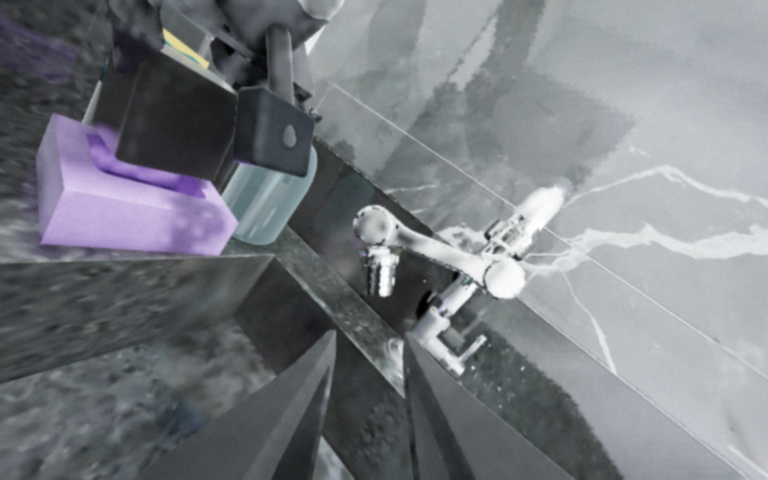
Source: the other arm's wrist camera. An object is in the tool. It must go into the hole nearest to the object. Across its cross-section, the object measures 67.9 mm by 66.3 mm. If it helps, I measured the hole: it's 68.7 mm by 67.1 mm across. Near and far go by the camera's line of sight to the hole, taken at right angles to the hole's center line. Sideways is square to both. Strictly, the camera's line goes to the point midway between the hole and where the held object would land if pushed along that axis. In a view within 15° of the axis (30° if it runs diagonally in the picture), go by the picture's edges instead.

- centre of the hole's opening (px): (151, 168)
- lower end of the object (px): (159, 154)
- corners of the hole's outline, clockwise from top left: (85, 130), (187, 166), (208, 200), (96, 171)
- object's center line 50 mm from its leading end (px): (177, 103)
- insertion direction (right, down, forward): [-0.61, 0.77, 0.18]
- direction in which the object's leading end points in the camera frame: [-0.57, 0.78, 0.26]
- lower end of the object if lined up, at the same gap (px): (156, 158)
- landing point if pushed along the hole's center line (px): (154, 164)
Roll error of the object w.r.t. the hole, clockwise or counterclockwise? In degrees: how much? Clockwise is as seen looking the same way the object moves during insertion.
counterclockwise, 7°
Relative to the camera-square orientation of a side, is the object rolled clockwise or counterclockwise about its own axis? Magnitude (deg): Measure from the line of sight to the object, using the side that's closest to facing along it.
counterclockwise, 22°
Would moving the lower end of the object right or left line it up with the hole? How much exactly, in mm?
0 mm
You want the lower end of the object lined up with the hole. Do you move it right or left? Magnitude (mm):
0 mm
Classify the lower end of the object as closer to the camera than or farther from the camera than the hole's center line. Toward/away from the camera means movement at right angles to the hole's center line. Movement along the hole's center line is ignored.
farther
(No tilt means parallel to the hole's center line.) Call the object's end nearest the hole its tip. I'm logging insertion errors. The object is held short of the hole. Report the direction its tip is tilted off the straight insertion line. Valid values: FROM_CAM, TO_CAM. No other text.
FROM_CAM
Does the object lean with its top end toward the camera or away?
toward
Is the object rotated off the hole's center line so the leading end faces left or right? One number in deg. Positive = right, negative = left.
5
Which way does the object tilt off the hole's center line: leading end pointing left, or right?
right
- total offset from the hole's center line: 12 mm
